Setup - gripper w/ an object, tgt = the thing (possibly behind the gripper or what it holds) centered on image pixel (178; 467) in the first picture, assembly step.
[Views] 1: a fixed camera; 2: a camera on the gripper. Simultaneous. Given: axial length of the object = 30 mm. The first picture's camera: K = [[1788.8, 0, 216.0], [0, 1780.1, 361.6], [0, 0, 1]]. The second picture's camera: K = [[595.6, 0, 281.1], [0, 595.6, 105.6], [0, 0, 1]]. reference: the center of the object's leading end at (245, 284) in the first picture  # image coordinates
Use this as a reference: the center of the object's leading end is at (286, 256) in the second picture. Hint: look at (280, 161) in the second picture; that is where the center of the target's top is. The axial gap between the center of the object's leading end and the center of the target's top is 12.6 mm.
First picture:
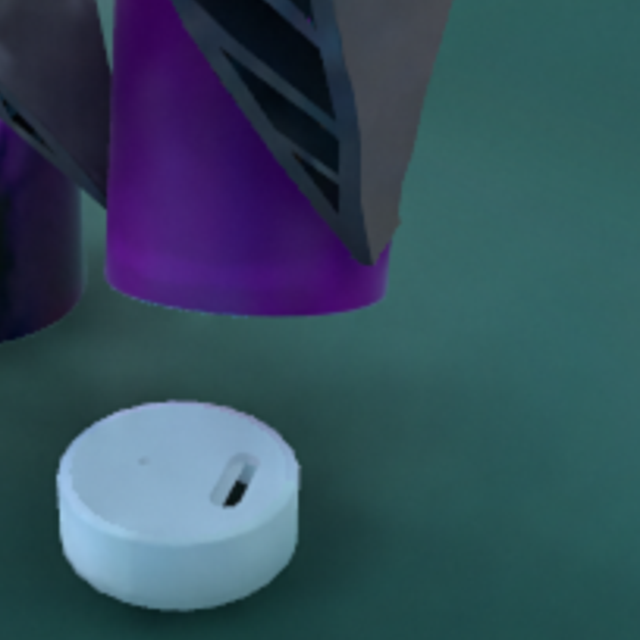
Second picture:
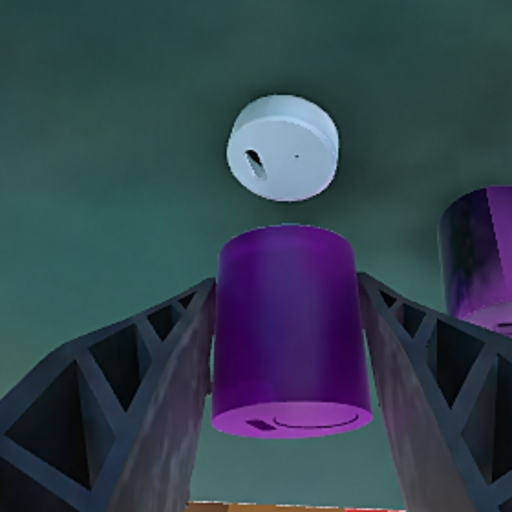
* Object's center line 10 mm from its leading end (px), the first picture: (251, 182)
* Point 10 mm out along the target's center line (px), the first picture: (177, 381)
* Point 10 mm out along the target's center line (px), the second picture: (273, 194)
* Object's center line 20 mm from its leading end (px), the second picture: (289, 360)
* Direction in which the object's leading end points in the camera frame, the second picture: [-0.03, -0.77, 0.64]
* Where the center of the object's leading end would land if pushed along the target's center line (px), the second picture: (293, 212)
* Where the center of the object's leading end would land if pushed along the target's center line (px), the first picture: (244, 391)
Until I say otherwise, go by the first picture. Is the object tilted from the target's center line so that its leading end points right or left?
Left
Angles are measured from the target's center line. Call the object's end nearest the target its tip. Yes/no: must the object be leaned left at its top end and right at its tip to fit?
yes
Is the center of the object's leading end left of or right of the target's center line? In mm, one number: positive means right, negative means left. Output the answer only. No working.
6.4
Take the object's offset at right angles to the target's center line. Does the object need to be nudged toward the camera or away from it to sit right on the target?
Toward it
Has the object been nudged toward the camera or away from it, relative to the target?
Away from it
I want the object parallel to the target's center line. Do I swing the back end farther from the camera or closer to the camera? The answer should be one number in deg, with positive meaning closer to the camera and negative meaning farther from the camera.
19
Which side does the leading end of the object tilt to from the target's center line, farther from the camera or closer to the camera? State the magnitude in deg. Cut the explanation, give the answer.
19° closer
